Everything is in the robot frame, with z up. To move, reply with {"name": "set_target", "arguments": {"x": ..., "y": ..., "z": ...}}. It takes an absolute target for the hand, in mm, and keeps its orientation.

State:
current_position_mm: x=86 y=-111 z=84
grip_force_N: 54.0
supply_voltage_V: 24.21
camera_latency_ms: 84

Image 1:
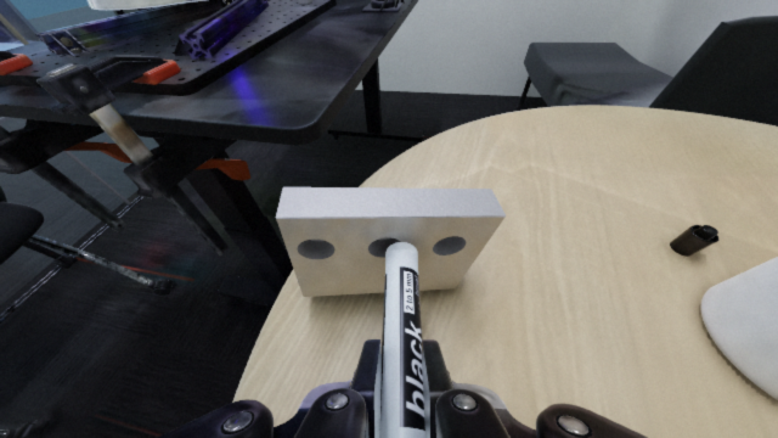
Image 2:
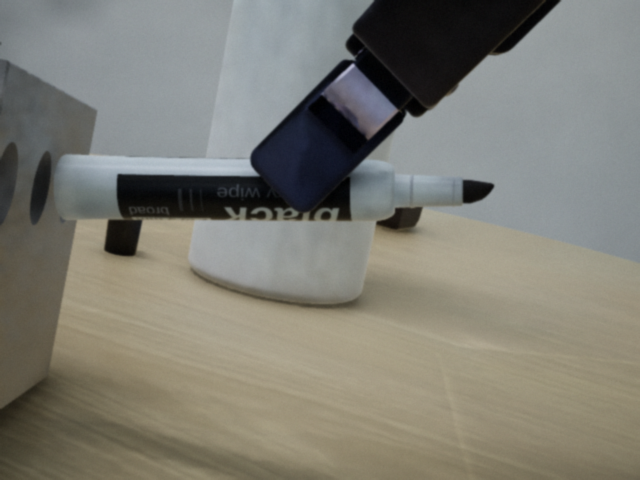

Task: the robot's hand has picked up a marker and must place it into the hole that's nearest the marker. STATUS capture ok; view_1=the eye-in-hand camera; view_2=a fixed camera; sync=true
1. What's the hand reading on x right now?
86 mm
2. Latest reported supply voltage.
24.21 V
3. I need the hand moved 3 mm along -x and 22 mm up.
{"name": "set_target", "arguments": {"x": 83, "y": -111, "z": 106}}
